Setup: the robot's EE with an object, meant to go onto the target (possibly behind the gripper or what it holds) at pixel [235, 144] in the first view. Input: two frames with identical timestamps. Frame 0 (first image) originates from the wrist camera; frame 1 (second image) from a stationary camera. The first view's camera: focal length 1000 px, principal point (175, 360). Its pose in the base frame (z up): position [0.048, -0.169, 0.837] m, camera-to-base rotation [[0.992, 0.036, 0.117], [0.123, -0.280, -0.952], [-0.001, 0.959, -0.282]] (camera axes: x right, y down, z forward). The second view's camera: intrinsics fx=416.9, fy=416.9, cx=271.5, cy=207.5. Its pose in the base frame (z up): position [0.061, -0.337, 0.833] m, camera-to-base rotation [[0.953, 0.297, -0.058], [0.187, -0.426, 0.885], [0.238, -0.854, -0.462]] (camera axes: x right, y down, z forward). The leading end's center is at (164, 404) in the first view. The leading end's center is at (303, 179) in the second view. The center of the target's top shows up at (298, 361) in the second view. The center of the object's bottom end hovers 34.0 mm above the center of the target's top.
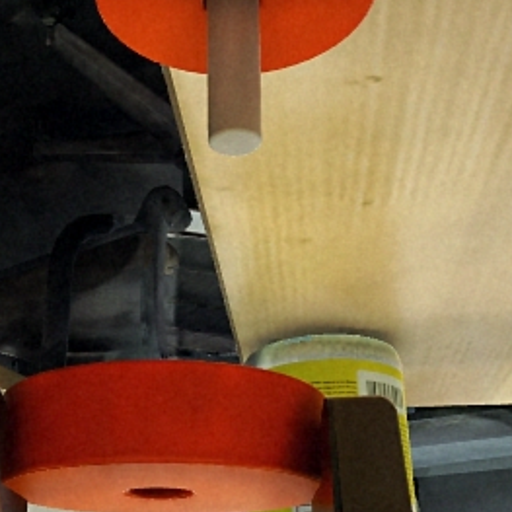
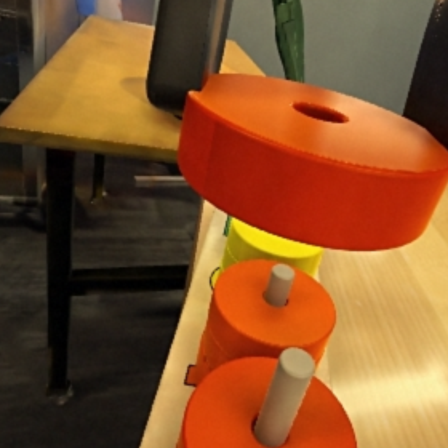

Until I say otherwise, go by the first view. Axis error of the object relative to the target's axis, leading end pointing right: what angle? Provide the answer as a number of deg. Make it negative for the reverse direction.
0.3
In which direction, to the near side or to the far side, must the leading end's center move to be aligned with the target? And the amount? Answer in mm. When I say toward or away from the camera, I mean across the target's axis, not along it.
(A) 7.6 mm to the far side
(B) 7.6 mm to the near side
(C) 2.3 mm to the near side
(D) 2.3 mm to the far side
D
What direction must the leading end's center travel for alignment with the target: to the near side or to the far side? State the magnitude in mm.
2.3 mm to the far side
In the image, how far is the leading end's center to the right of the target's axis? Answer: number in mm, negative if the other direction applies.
-8.6
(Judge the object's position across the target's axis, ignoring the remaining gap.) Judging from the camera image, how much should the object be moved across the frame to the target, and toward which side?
8.6 mm toward the right
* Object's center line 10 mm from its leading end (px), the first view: (163, 491)
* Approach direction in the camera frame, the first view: [0.00, -0.96, 0.28]
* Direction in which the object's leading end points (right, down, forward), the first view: [0.01, -0.96, 0.29]
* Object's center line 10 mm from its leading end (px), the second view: (322, 114)
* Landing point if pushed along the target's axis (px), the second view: (253, 341)
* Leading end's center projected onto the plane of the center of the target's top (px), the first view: (165, 136)
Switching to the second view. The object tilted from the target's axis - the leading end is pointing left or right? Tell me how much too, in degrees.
0.4° right
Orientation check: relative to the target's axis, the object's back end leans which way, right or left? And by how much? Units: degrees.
0.4° left
